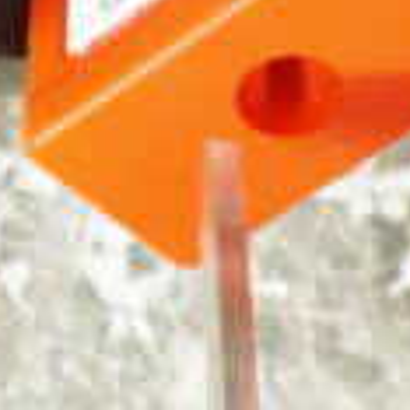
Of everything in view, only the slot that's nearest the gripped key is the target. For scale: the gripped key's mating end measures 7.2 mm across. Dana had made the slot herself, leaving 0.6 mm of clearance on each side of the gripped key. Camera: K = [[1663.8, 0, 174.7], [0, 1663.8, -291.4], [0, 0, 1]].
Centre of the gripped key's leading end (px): (218, 153)
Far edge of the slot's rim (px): (293, 137)
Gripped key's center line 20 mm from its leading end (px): (231, 381)
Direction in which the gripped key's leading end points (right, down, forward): [-0.02, -0.46, 0.89]
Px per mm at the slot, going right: 13.4
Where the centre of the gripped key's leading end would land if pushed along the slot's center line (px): (214, 99)
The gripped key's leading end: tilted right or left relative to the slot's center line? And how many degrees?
0°
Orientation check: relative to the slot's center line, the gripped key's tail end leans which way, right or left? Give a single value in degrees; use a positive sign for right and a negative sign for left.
0
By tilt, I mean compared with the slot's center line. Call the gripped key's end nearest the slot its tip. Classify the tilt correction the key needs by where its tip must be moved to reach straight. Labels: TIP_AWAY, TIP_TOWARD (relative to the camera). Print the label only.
TIP_TOWARD
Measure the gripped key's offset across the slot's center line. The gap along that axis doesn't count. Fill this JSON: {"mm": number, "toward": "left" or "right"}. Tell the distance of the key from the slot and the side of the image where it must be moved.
{"mm": 5.7, "toward": "right"}
